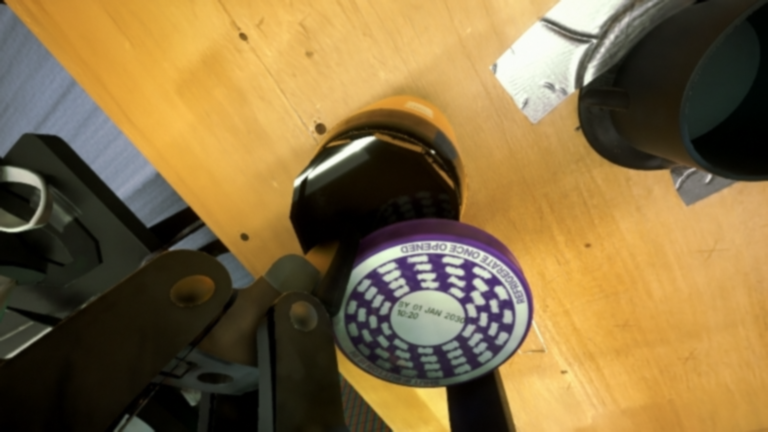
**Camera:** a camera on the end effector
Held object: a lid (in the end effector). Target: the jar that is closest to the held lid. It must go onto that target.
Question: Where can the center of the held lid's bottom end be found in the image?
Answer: [425, 304]
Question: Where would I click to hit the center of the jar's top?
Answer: [371, 226]
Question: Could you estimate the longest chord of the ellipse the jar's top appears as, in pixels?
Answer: 172
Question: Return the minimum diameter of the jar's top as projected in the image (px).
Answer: 150
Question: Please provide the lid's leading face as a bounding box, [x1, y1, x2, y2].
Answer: [328, 218, 525, 368]
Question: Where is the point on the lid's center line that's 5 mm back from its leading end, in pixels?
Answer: [426, 314]
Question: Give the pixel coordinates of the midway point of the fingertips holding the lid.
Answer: [407, 289]
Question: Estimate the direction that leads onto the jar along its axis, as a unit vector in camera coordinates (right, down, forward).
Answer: [0.15, -0.43, 0.89]
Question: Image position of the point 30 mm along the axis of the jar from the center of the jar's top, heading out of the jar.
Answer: [349, 279]
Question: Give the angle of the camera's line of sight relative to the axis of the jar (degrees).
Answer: 30
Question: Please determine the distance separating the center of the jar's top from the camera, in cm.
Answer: 10.3 cm
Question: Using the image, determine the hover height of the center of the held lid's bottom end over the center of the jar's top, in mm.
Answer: 9.1
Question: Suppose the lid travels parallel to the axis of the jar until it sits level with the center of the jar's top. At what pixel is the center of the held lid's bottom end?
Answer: [426, 287]
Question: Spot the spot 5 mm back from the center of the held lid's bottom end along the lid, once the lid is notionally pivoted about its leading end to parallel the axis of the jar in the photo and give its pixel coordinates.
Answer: [425, 314]
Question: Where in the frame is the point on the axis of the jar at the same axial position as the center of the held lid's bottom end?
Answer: [366, 238]
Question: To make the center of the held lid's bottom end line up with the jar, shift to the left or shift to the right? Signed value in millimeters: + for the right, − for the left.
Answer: -23.2
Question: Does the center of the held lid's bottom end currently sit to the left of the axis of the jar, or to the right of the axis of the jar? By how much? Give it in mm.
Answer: 23.2 mm right
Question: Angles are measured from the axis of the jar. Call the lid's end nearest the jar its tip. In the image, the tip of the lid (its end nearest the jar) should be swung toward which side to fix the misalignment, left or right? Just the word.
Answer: right
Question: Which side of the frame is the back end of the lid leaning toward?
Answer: Right
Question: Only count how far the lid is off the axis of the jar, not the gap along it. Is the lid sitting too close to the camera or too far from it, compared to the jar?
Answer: Too far
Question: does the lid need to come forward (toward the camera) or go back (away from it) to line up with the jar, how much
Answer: forward, 21.3 mm
